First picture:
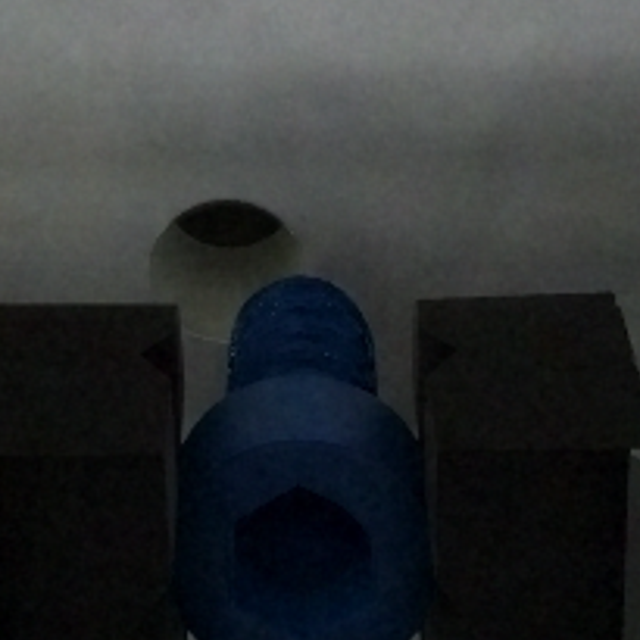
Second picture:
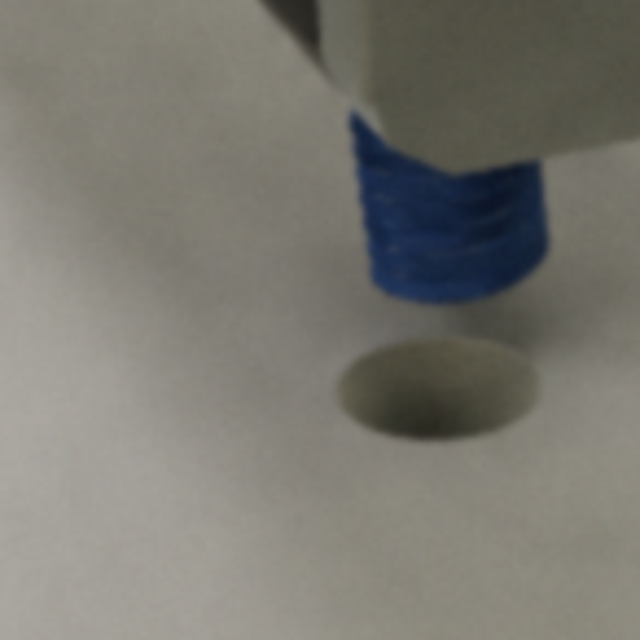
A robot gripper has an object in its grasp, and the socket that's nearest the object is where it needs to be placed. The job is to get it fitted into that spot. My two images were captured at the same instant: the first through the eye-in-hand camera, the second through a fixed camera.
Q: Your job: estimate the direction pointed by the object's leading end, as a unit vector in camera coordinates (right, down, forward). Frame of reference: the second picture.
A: [0.16, 0.85, 0.49]
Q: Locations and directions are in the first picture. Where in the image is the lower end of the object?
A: [301, 343]
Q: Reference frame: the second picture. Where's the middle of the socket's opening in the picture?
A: [440, 385]
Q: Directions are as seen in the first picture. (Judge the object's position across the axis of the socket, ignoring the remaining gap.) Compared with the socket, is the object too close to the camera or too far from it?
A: Too far
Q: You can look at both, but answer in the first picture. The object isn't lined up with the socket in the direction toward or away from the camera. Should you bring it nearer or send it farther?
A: Nearer
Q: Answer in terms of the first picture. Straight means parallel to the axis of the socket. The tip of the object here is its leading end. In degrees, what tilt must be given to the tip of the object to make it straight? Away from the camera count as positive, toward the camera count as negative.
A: -5°
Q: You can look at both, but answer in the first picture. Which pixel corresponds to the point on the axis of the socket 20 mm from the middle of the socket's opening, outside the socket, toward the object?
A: [221, 438]
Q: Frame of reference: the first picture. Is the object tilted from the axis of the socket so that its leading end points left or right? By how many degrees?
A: 1° right
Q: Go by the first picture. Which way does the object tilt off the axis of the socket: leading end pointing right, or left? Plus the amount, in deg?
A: 1° right
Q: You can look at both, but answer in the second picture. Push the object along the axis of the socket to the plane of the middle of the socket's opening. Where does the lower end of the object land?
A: [462, 329]
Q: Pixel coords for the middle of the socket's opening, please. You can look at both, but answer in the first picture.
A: [226, 272]
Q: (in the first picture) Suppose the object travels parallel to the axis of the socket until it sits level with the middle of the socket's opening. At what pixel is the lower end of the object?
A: [300, 316]
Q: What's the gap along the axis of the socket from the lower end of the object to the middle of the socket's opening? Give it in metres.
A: 0.004 m
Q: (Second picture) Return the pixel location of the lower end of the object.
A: [459, 257]
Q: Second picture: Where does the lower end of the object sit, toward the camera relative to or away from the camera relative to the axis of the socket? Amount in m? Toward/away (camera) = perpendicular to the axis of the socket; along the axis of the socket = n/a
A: 0.005 m away
